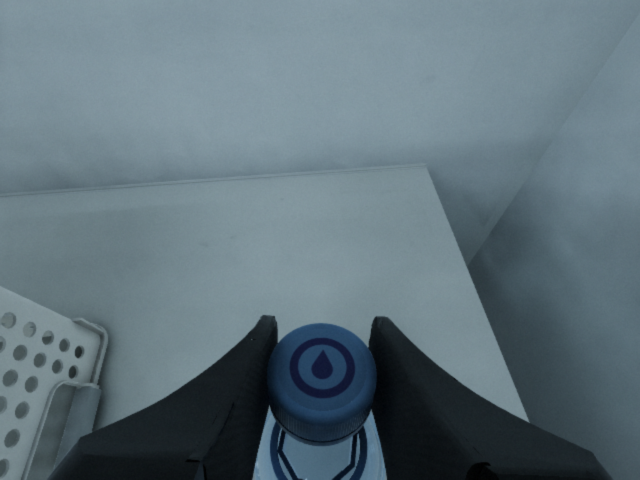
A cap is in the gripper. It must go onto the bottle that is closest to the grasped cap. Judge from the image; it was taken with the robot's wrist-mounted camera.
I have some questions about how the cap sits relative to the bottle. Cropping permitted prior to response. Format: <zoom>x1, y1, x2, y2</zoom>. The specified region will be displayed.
<zoom>180, 210, 450, 480</zoom>
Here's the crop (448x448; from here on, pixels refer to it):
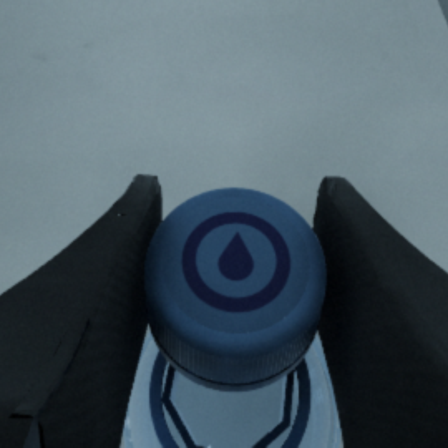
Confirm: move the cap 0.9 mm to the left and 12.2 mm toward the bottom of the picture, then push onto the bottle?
Not yet. Swing the cap's back end 2 deg to the left and 15 deg toward the bottom of the picture, pivoting on its lower end. Then make that move, and guide it straight on.
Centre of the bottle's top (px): [229, 381]
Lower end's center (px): [233, 297]
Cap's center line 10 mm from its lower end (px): [235, 268]
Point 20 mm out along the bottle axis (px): [227, 369]
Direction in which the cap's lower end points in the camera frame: [-0.03, 0.78, 0.63]
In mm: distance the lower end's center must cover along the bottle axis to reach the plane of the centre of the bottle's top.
Unclear when looking along the axis: probably 8 to 21 mm. A look from the side would settle it.
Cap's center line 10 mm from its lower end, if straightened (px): [233, 285]
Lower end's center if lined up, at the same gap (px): [228, 375]
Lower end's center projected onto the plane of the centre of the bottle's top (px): [233, 310]
